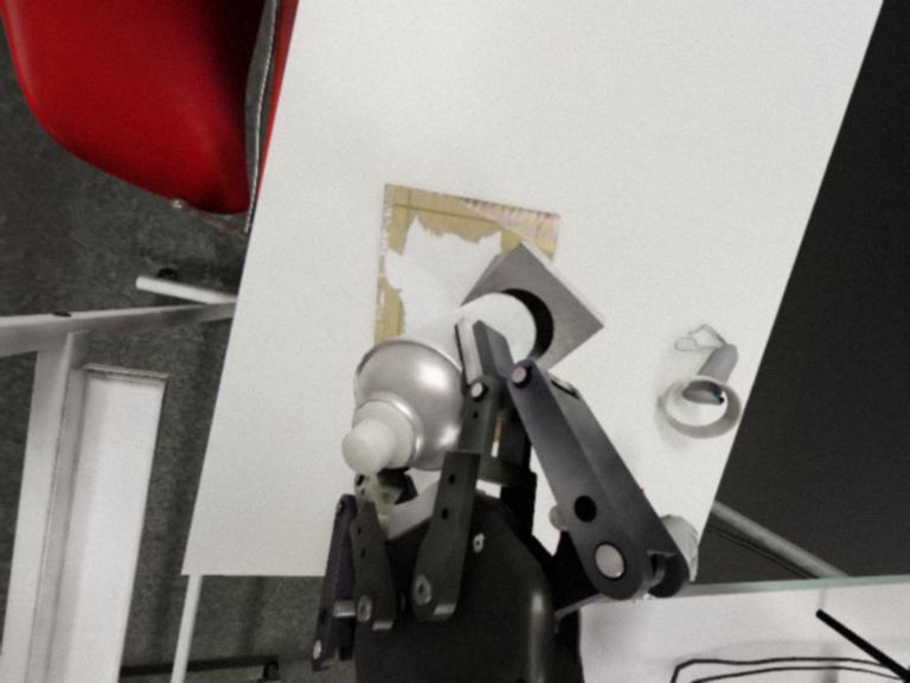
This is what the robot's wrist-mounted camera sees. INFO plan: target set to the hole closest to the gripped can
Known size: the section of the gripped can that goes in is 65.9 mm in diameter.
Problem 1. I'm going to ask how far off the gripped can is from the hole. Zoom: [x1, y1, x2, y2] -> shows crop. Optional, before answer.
[220, 150, 630, 560]
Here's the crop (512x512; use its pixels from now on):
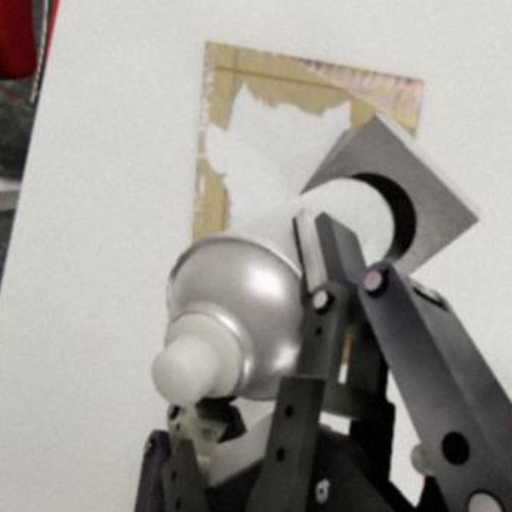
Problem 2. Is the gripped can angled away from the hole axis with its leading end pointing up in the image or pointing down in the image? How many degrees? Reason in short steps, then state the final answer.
Leading end at [345, 226]
50 mm back along its center line: [322, 247]
If it were straight, that would be at [319, 244]
The difference has a component of 2.5 px down in the image
At about 1.68 px/mm, that's 2.5 / 1.68 = 1.5 mm
Its back end leans asin(1.5 / 50) = 2° that way, so its leading end points up in the image
So: Up, 2°
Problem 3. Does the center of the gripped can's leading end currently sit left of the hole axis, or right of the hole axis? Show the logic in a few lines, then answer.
Leading end at [345, 226], hole at [365, 222]
Gap along the axis ≈ 4.6 mm
Pushed straight in, it lands at [347, 224]
Its miss has a component of 18.1 px left
Scale that way ≈ 1.42 px/mm
Offset = 18.1 / 1.42 = 12.7 mm
So: Left
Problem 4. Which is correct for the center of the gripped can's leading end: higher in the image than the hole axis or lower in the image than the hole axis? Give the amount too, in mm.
Lower, 3.1 mm
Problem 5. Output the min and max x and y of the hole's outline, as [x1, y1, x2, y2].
[319, 172, 416, 268]
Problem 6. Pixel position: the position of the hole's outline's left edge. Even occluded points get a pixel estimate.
[319, 217]
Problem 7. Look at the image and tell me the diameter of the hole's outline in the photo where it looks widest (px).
98 px
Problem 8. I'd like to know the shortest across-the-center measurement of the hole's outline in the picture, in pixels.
94 px
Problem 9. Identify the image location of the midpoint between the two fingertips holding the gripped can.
[263, 267]
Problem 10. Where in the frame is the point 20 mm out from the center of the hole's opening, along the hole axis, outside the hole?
[357, 228]
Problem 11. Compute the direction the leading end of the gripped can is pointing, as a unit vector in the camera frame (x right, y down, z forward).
[0.38, -0.27, 0.88]
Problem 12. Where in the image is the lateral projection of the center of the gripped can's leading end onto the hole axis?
[363, 223]
